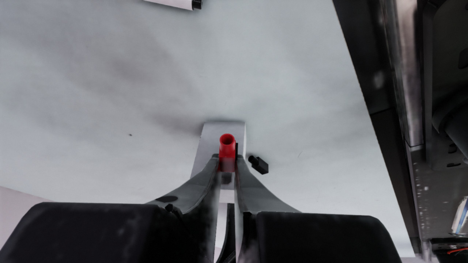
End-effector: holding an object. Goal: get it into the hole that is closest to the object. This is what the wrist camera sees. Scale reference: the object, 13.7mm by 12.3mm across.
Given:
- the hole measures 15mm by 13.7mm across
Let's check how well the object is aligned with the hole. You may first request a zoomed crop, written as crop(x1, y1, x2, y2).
crop(180, 100, 280, 200)
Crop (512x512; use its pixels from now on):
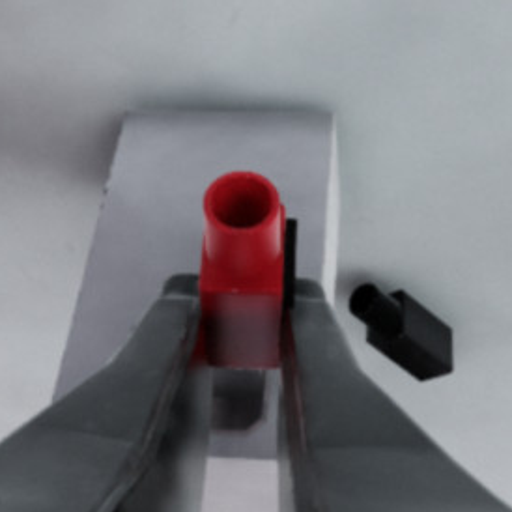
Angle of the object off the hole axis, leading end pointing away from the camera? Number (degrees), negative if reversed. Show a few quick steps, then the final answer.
If it were straight, the object would be seen about 31° from end-on
It's seen about 26° from end-on
Its rear end leans 31 - 26 = 5° nearer to the camera, so its leading end points further from the camera
Answer: 5
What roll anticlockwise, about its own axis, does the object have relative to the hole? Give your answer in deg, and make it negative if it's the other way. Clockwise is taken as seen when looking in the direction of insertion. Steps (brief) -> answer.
Across its leading end, its midline runs from [209, 324] to [293, 327]
Matched to the hole, that would run from [209, 322] to [293, 329]
So it's rolled about 3° anticlockwise
Answer: 3
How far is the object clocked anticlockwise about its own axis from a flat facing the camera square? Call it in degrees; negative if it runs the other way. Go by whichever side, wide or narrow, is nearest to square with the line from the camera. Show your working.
Across its leading end, its midline runs from [209, 324] to [293, 327]
Square to the camera, that would run from [209, 327] to [293, 324]
So it's rolled about 5° clockwise
Answer: -5
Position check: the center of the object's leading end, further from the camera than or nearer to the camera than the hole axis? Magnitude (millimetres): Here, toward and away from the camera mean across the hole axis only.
2.9 mm nearer
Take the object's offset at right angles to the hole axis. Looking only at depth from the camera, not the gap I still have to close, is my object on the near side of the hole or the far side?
It's on the near side.
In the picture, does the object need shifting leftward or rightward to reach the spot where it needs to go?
It needs shifting leftward.
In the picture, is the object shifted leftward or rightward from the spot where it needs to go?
It's shifted rightward.
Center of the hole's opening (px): [223, 386]
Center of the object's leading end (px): [251, 325]
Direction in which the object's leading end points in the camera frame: [-0.01, 0.58, 0.81]
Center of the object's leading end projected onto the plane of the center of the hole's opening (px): [265, 391]
